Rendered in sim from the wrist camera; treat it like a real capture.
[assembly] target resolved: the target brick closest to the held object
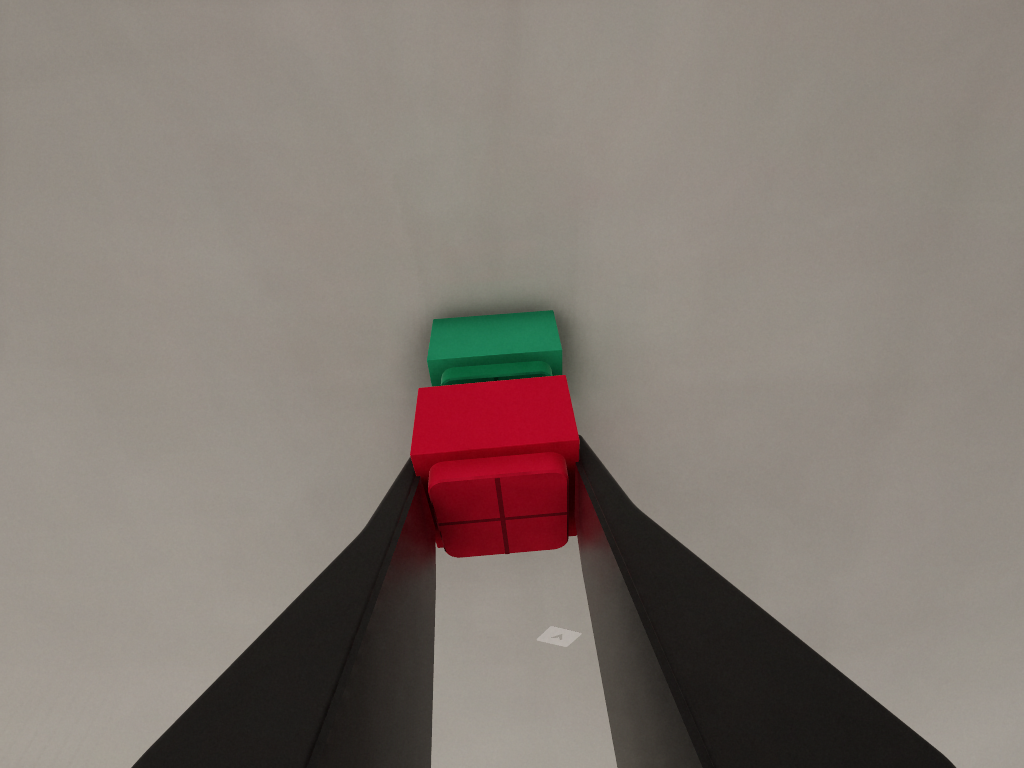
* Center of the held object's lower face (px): (498, 432)
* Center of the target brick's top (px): (500, 419)
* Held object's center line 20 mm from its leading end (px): (501, 502)
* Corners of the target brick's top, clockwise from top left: (437, 379), (554, 371), (555, 454), (452, 462)
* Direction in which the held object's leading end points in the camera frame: [-0.06, -0.65, 0.76]
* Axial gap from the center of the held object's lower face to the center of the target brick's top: 5.6 mm
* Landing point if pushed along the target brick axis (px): (497, 416)
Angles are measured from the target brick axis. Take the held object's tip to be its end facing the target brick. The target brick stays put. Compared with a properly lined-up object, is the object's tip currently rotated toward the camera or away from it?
The tip is rotated 4° toward the camera.
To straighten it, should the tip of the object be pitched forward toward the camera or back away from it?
The tip should be pitched back away from the camera.
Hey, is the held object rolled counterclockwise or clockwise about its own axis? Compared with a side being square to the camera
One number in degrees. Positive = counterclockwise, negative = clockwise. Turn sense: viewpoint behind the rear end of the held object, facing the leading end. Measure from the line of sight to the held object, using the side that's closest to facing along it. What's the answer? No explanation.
3
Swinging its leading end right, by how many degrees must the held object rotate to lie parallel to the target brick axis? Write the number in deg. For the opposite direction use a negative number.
1
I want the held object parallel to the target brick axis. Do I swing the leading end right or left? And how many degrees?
Right, 1 degree
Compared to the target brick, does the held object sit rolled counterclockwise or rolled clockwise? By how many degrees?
Counterclockwise, 1 degree
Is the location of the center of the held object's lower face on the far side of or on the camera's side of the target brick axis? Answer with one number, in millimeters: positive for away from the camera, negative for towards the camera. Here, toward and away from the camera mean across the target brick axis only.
-0.9
